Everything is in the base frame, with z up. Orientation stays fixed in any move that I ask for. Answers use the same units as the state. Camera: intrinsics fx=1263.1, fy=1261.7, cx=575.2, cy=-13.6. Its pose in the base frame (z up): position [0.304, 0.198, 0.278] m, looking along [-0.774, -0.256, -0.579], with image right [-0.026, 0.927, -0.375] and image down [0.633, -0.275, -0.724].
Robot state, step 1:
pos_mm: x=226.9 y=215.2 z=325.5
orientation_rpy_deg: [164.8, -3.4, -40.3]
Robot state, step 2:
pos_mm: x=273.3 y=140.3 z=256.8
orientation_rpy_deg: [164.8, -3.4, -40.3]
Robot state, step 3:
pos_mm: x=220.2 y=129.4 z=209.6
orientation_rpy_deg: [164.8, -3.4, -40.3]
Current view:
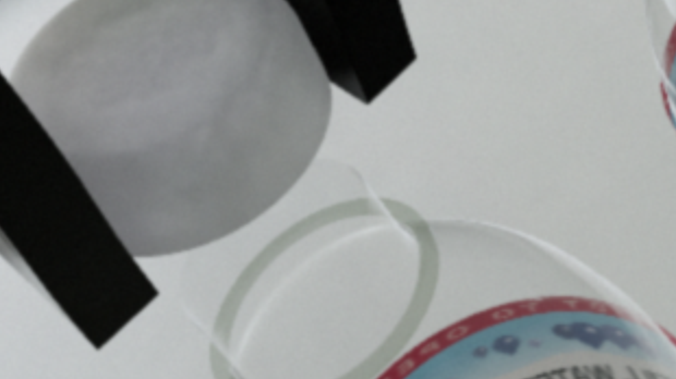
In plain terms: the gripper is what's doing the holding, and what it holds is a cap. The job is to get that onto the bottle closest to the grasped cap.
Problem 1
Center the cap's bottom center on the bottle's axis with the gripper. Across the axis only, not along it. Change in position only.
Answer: x=0.2 y=-0.6 z=0.0
